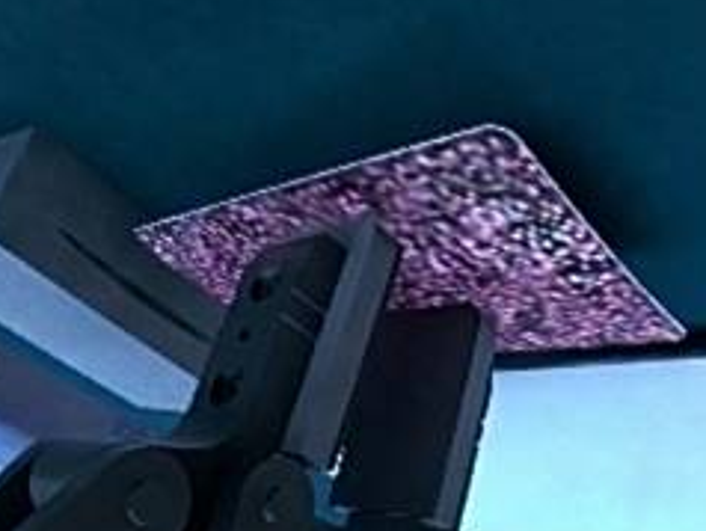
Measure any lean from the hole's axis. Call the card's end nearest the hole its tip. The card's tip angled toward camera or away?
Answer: away

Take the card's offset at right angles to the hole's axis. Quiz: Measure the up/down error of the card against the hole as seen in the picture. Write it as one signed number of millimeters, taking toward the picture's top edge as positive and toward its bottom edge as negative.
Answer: -1.0 mm

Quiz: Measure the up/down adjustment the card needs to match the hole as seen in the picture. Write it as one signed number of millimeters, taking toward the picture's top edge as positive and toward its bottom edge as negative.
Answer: +1.0 mm

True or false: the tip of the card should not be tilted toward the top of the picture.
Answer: False

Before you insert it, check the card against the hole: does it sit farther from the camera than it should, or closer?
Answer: Farther

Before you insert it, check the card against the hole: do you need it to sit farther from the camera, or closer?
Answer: Closer

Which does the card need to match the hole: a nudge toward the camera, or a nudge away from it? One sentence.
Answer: It needs a nudge toward the camera.
